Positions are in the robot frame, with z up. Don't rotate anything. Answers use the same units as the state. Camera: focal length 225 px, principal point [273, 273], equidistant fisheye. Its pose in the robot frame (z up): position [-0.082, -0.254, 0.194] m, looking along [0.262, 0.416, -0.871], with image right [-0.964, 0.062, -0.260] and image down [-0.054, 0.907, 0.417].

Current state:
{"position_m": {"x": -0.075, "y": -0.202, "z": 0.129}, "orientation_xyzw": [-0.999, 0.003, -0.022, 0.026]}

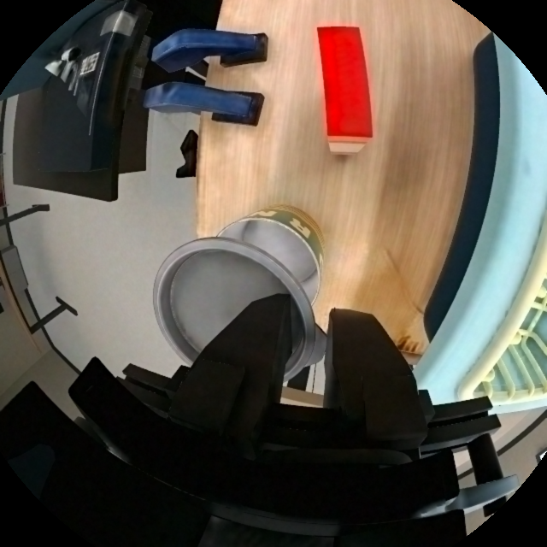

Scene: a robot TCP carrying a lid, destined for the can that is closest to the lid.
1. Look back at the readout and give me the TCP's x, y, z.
{"x": -0.075, "y": -0.202, "z": 0.129}
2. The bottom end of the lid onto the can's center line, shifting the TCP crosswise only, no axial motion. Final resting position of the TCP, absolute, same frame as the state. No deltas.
{"x": -0.075, "y": -0.202, "z": 0.129}
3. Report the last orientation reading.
[-0.999, 0.003, -0.022, 0.026]
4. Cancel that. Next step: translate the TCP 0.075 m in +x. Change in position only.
{"x": 0.075, "y": 0.000, "z": 0.000}
